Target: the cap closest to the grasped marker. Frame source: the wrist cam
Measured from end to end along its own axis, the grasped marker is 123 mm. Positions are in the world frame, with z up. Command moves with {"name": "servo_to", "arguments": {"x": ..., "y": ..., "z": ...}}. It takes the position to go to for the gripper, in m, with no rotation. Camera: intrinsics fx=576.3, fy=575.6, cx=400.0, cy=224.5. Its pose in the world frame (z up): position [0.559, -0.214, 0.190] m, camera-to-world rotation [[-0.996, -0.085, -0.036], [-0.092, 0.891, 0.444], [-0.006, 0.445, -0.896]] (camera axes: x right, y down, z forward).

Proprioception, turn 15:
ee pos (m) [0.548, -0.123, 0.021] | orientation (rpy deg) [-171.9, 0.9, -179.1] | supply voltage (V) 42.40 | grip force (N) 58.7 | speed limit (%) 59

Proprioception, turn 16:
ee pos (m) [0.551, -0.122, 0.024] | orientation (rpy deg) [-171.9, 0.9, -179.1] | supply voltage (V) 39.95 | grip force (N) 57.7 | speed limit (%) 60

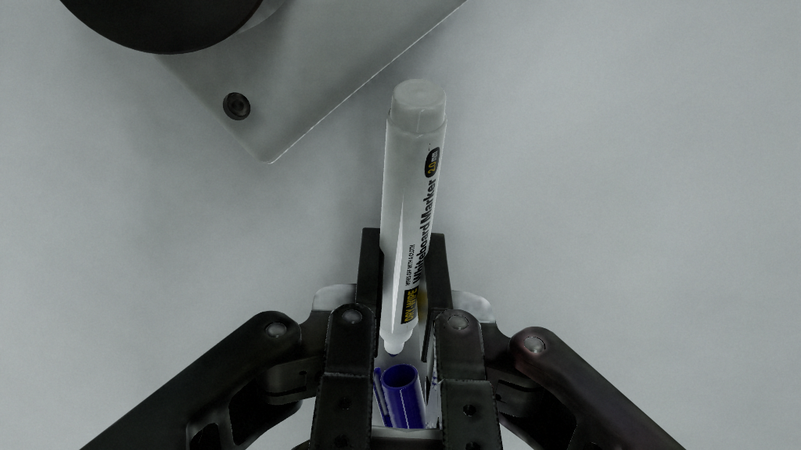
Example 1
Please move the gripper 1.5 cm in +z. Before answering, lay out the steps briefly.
Now at [0.551, -0.122, 0.024]
Move by [0.000, 0.000, 0.015]
x: 0.551 + 0.000 = 0.551
y: -0.122 + 0.000 = -0.122
z: 0.024 + 0.015 = 0.039
Answer: {"name": "servo_to", "arguments": {"x": 0.551, "y": -0.122, "z": 0.039}}
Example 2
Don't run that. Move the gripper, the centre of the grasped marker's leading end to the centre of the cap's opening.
{"name": "servo_to", "arguments": {"x": 0.547, "y": -0.110, "z": 0.021}}
